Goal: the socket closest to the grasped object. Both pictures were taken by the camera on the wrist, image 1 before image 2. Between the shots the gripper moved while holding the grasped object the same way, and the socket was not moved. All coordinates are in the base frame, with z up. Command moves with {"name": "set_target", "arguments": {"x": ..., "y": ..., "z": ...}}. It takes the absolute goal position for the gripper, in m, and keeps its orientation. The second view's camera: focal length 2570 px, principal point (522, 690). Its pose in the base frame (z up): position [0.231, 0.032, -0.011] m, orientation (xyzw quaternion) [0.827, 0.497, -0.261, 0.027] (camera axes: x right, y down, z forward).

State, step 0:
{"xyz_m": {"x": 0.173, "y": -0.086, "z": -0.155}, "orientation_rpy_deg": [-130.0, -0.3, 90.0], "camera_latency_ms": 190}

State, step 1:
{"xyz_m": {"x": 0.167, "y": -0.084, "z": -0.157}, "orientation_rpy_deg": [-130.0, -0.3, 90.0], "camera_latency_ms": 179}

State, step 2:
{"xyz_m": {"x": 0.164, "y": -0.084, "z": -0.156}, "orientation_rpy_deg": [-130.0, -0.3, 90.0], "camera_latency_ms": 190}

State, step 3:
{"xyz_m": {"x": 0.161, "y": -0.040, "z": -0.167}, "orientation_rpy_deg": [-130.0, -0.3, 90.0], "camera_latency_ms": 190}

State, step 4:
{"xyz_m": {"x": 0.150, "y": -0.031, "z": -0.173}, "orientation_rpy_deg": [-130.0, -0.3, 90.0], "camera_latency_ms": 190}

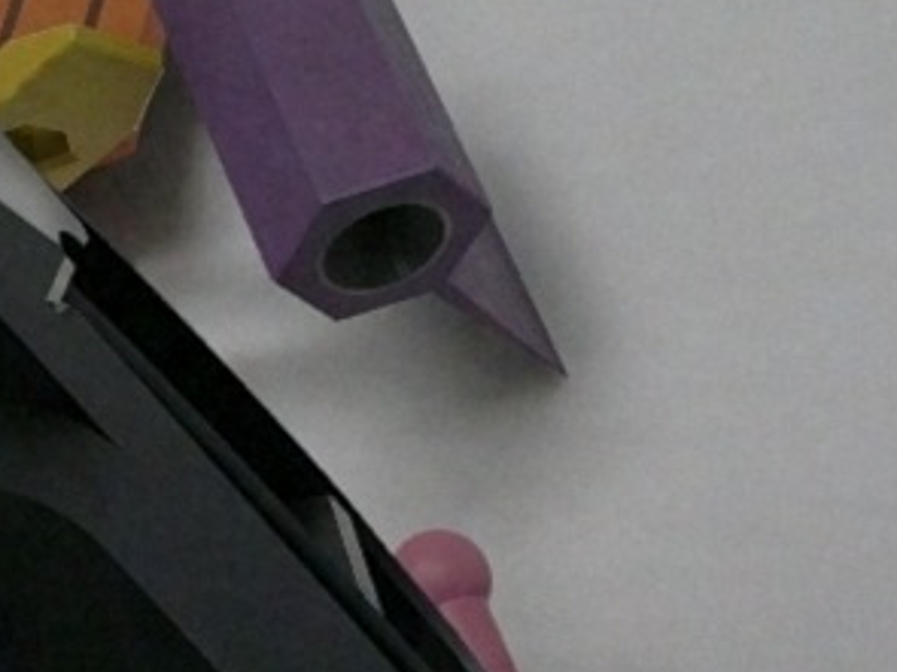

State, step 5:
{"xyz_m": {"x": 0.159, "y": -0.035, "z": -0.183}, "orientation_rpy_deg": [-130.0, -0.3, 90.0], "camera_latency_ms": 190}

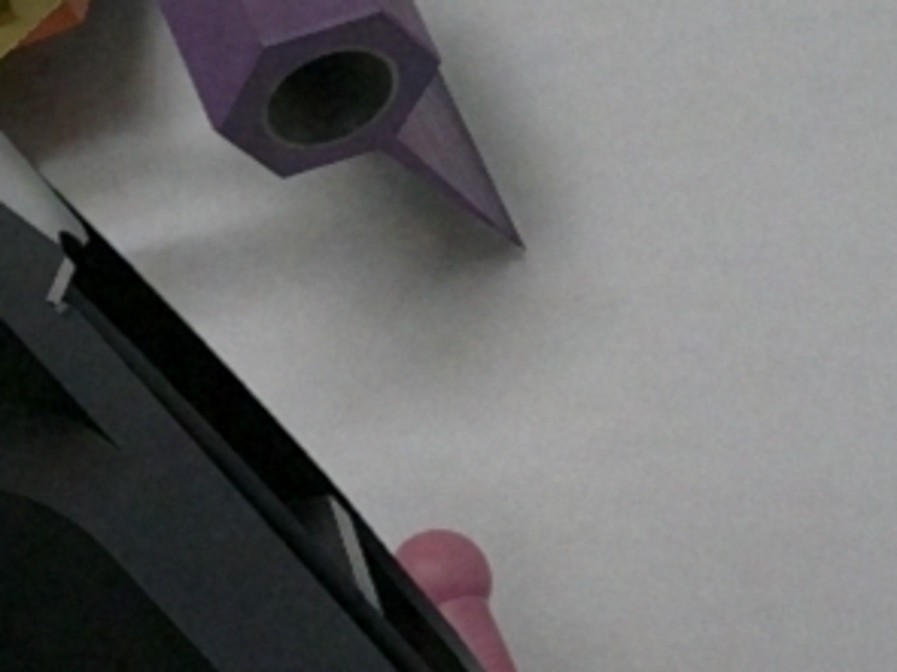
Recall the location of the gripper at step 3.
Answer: {"x": 0.161, "y": -0.040, "z": -0.167}
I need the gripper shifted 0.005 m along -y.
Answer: {"name": "set_target", "arguments": {"x": 0.159, "y": -0.040, "z": -0.183}}
